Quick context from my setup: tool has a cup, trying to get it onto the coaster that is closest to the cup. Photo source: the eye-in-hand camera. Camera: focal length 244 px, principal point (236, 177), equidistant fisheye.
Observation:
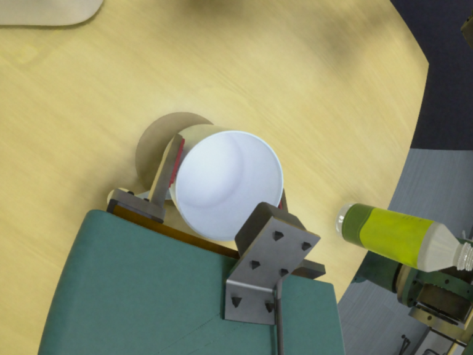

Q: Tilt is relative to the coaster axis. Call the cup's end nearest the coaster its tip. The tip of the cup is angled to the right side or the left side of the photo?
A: It is angled to the right side.

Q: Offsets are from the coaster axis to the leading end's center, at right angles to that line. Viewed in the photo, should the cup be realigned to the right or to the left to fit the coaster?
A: Left

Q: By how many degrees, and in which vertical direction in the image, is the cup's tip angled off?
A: 6° up

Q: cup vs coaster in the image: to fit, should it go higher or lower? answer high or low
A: high
